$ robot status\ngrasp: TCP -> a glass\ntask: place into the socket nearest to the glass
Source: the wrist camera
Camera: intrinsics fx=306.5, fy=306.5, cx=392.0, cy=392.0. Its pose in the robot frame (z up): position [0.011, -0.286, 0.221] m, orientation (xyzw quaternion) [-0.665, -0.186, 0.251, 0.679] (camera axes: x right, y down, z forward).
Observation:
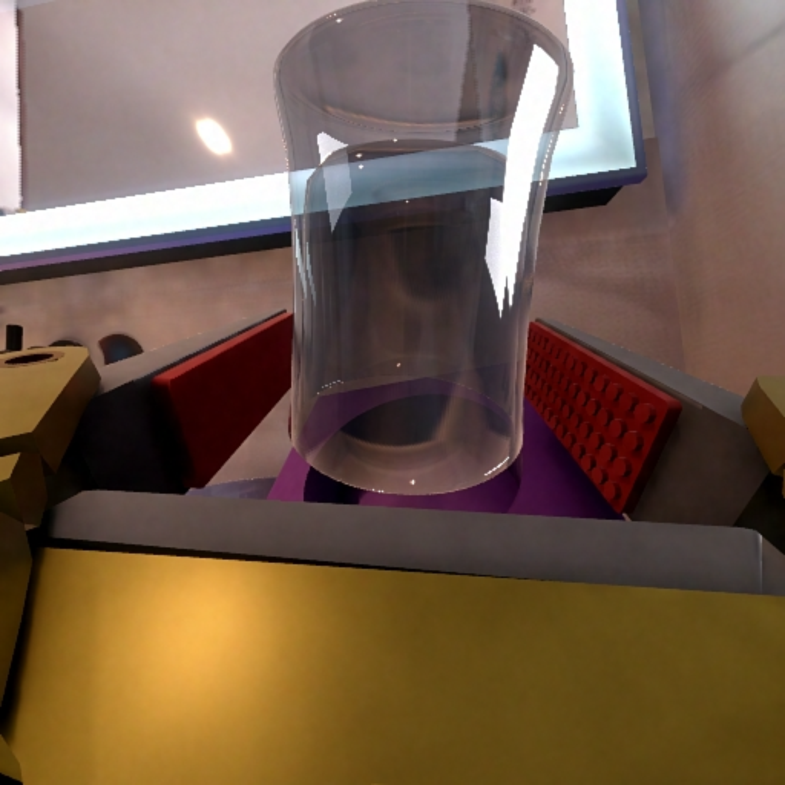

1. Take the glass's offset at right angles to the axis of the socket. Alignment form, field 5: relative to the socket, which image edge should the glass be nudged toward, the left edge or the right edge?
Left edge
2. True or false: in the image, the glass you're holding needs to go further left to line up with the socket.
True
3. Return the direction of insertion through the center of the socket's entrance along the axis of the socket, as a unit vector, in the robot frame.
[-0.18, 0.57, -0.80]
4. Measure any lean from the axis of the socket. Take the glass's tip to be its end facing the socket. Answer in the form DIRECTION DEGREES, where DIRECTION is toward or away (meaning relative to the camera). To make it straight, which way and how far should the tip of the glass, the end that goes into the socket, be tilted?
away 5
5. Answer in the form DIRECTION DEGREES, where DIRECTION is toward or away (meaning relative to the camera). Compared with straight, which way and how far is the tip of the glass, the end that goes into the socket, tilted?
toward 5
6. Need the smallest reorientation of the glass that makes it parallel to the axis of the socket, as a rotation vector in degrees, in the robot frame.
[14, -8, -9]
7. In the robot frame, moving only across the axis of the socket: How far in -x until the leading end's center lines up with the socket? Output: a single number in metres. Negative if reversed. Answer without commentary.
0.003
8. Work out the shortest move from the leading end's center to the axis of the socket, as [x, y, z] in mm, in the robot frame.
[-3.5, -1.9, -0.6]
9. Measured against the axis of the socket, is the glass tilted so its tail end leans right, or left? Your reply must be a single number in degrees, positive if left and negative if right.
-17
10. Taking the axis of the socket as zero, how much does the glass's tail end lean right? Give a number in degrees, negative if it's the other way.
17
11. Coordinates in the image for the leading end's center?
(404, 415)
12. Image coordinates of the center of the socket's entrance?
(406, 457)
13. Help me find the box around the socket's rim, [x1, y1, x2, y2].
[303, 394, 523, 568]
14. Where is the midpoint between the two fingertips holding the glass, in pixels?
(407, 343)
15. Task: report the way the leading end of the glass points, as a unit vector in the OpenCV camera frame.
[-0.03, 0.90, 0.43]
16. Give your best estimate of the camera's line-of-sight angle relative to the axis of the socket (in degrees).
46°
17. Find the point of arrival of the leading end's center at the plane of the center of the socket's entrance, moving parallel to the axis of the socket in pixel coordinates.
(416, 455)
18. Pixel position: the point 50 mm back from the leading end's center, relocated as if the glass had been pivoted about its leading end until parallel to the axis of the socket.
(358, 265)
